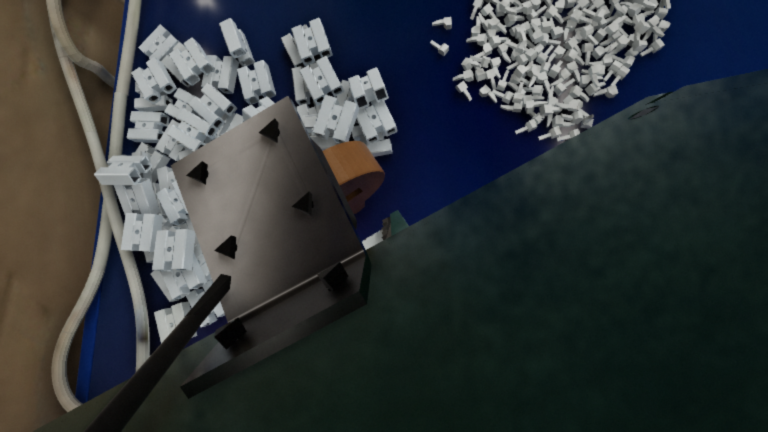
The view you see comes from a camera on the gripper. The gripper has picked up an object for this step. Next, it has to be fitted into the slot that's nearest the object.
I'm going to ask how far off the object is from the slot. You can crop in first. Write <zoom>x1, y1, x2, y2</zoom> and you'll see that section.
<zoom>290, 150, 410, 270</zoom>
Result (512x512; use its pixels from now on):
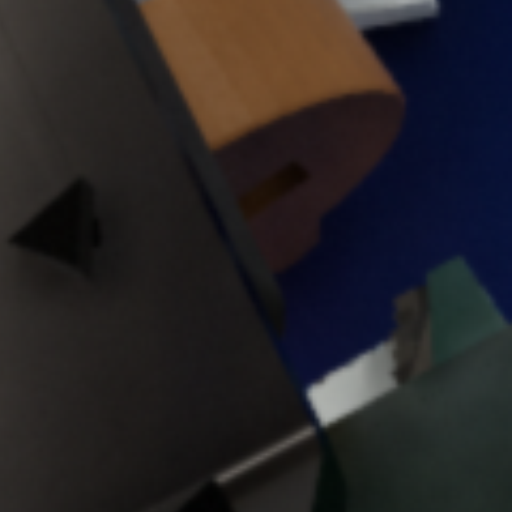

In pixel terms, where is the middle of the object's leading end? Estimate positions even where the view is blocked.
[347, 374]

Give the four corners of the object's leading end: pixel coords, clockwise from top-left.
[254, 416], [421, 319], [438, 334], [278, 426]

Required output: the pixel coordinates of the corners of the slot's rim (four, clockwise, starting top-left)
[131, 271], [294, 160], [311, 176], [156, 282]

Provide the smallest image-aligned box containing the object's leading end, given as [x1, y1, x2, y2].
[254, 319, 438, 426]

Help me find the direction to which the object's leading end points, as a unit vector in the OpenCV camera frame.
[-0.45, -0.84, 0.31]

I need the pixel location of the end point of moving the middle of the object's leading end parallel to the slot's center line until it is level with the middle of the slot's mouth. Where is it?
[235, 200]

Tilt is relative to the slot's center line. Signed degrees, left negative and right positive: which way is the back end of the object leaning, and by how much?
-5°

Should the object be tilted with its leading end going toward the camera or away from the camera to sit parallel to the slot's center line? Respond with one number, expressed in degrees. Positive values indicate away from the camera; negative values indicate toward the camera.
-7

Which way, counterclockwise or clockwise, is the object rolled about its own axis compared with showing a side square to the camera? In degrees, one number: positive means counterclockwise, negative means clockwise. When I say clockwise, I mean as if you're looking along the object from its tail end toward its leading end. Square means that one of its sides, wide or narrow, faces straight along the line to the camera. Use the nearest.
9

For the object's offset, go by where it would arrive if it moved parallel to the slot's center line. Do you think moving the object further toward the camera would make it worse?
Yes
